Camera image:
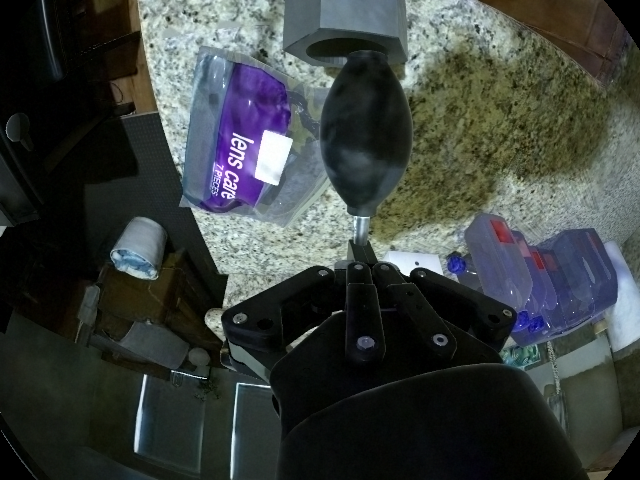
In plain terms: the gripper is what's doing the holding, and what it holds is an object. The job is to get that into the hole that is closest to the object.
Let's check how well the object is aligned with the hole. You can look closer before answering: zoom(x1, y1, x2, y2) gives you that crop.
zoom(220, 0, 510, 290)
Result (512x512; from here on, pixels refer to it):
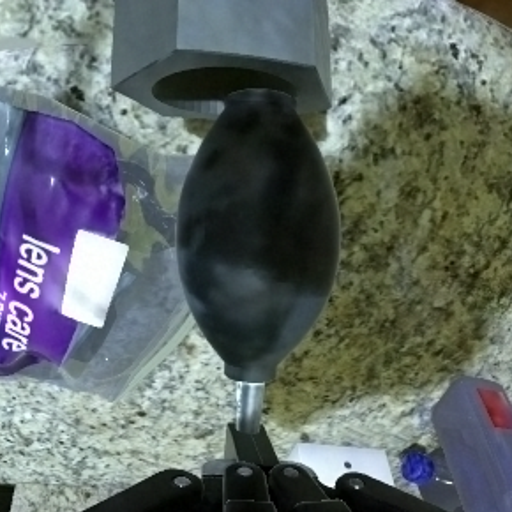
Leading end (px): (260, 100)
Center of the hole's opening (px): (225, 93)
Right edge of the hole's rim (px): (299, 98)
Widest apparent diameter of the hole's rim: 148 px
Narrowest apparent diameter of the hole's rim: 48 px
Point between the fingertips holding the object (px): (241, 446)
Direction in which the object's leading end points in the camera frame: [0.01, -0.93, -0.36]
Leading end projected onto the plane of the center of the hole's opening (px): (260, 96)

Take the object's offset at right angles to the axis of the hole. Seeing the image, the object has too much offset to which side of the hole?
The right

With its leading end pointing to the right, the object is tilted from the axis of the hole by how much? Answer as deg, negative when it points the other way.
-1

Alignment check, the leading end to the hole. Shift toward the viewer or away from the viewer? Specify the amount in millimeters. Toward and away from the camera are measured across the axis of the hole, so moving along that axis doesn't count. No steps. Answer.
Toward, 1.6 mm
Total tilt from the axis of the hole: 1°
